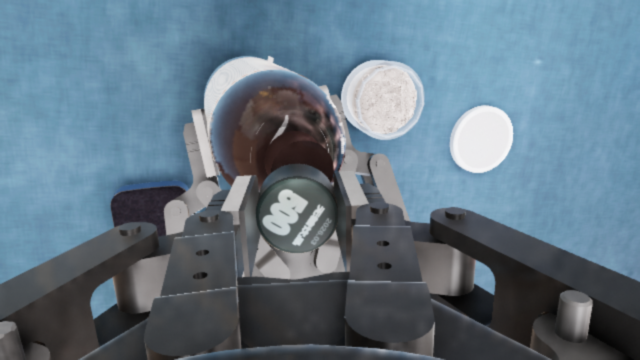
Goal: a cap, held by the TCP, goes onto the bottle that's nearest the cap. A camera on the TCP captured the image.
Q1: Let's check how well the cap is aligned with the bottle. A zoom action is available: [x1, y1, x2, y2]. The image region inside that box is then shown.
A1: [190, 100, 390, 300]
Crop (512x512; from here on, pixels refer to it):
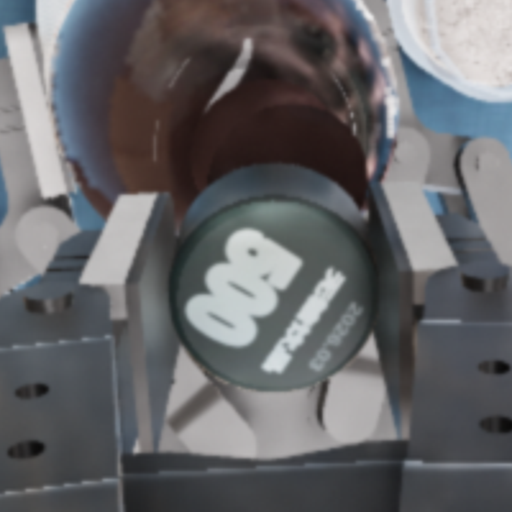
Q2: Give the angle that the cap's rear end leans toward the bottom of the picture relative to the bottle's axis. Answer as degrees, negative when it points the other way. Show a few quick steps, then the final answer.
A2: Leading end at (274, 256)
10 mm back along its center line: (274, 283)
If it were straight, that would be at (289, 281)
The difference has a component of 1.2 px toward the bottom of the picture
At about 6.9 px/mm, that's 1.2 / 6.9 = 0.2 mm
Its rear end leans asin(0.2 / 10) = 1° that way, so its leading end points toward the top of the picture
Answer: 1
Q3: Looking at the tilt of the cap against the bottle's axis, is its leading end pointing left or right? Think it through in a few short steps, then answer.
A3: Leading end at (274, 256)
10 mm back along its center line: (274, 283)
If it were straight, that would be at (289, 281)
The difference has a component of 14.9 px left
At about 7.28 px/mm, that's 14.9 / 7.28 = 2.0 mm
Its rear end leans asin(2.0 / 10) = 12° that way, so its leading end points right
Answer: right
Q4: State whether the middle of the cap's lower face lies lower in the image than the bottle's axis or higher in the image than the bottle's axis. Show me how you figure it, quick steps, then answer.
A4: Leading end at (274, 256), bottle at (289, 184)
Gap along the axis ≈ 5.1 mm
Pushed straight on, it lands at (266, 244)
Its miss has a component of 58.1 px toward the bottom of the picture
Scale that way ≈ 6.49 px/mm
Offset = 58.1 / 6.49 = 9.0 mm
Answer: lower
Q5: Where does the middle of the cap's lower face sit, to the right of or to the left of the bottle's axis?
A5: left
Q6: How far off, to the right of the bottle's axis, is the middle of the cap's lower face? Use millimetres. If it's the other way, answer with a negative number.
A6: -3.5
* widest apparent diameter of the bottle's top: 166 px
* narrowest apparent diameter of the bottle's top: 153 px
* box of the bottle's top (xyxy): [206, 103, 368, 261]
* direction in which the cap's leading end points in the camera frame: [-0.05, -0.32, 0.94]
